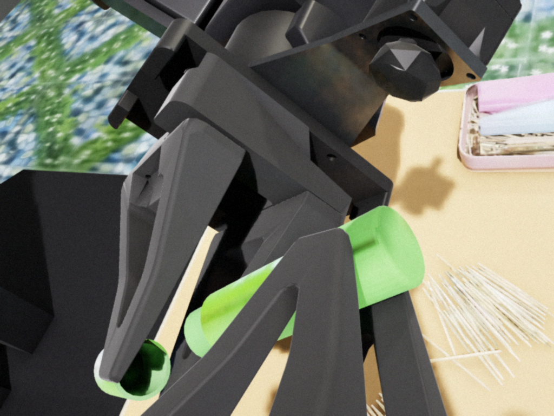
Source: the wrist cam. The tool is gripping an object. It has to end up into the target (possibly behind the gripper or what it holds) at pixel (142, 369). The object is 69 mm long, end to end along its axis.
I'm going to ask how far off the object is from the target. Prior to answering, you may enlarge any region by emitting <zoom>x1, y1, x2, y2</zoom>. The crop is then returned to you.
<zoom>120, 246, 290, 416</zoom>
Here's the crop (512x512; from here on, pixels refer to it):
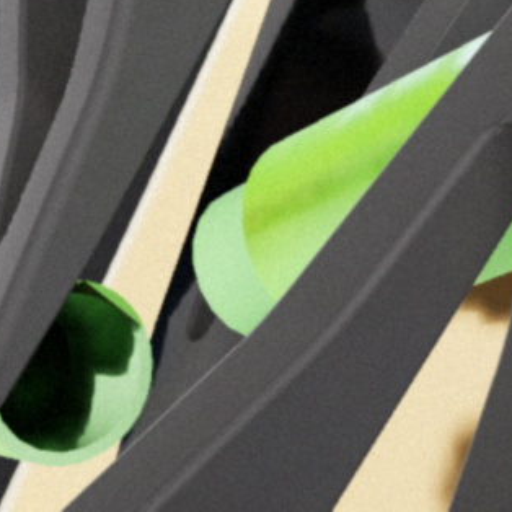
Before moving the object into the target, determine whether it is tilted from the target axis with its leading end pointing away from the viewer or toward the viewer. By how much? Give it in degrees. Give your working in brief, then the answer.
Leading end at (254,263)
10 mm back along its center line: (320,233)
If it were straight, that would be at (301,259)
The difference has a component of 21.0 px away from the viewer
At about 9.54 px/mm, that's 21.0 / 9.54 = 2.2 mm
Its rear end leans asin(2.2 / 10) = 13° that way, so its leading end points toward the viewer
Answer: Toward, 13 deg
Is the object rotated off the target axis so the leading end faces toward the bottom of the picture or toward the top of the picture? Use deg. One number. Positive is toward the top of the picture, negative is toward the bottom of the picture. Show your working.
Leading end at (254,263)
10 mm back along its center line: (320,233)
If it were straight, that would be at (301,259)
The difference has a component of 26.6 px toward the top of the picture
At about 11.03 px/mm, that's 26.6 / 11.03 = 2.4 mm
Its rear end leans asin(2.4 / 10) = 14° that way, so its leading end points toward the bottom of the picture
Answer: -14
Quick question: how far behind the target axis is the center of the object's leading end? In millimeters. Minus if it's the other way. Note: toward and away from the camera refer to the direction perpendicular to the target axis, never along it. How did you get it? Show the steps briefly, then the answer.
Leading end at (254,263), target at (67,371)
Gap along the axis ≈ 25.6 mm
Pushed straight in, it lands at (155,271)
Its miss has a component of 81.6 px away from the viewer
Scale that way ≈ 8.81 px/mm
Offset = 81.6 / 8.81 = 9.3 mm
Answer: 9.3
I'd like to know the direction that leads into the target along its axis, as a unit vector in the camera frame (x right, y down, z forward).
[-0.56, 0.25, 0.79]
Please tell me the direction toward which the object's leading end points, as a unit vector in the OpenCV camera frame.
[-0.71, 0.43, 0.56]
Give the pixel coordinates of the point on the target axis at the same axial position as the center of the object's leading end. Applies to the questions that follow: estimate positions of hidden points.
(159,377)
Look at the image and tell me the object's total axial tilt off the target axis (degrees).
19 deg
